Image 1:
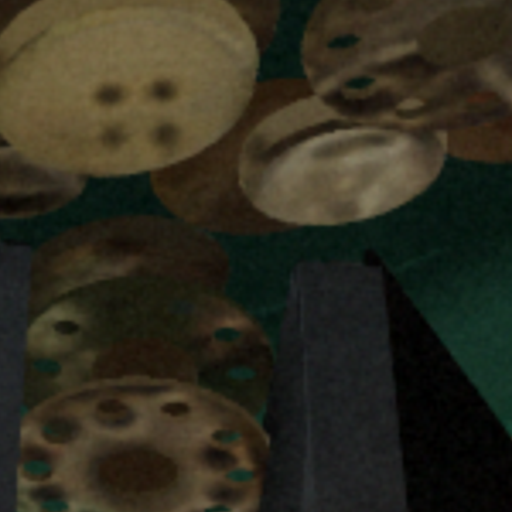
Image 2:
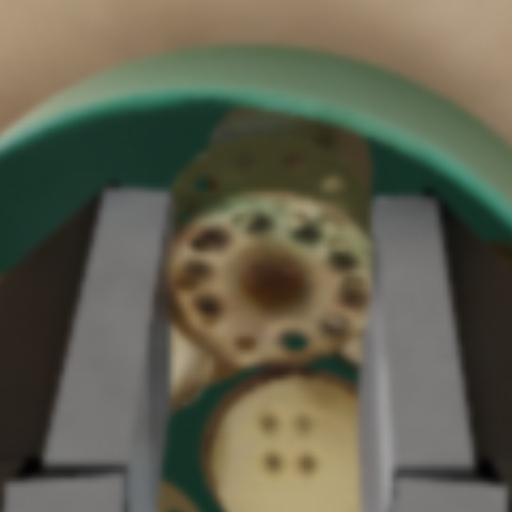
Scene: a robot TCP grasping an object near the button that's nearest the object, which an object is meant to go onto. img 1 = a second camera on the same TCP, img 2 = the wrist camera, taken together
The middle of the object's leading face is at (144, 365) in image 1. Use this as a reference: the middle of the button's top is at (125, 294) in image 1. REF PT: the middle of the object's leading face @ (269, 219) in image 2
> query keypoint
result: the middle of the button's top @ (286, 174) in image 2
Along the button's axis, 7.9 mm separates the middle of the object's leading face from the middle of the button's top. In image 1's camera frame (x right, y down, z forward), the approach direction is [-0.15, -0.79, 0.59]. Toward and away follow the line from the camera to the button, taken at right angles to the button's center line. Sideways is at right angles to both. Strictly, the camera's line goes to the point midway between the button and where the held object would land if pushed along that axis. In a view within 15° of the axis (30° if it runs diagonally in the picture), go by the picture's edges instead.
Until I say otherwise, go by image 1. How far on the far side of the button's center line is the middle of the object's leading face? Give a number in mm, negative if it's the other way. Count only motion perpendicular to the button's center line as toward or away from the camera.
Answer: -1.8

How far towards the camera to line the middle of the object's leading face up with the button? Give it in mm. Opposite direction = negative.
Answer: -1.8

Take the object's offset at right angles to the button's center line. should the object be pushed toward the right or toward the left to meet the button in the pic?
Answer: toward the left

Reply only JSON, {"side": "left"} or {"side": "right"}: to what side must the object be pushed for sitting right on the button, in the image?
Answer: {"side": "left"}

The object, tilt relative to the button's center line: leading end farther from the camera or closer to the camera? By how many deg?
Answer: Farther, 14 degrees

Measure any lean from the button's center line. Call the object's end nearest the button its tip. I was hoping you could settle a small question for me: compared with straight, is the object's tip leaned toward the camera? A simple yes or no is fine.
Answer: No

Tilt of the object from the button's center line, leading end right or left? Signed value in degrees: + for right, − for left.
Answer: 6

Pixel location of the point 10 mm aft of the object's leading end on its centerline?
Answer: (144, 462)

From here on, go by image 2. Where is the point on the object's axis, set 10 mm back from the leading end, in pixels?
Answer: (267, 281)

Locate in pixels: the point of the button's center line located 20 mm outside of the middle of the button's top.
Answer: (252, 250)

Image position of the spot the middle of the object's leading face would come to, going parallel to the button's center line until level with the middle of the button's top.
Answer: (282, 191)

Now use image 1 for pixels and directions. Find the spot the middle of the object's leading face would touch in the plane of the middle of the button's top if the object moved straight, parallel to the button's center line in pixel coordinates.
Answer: (131, 282)
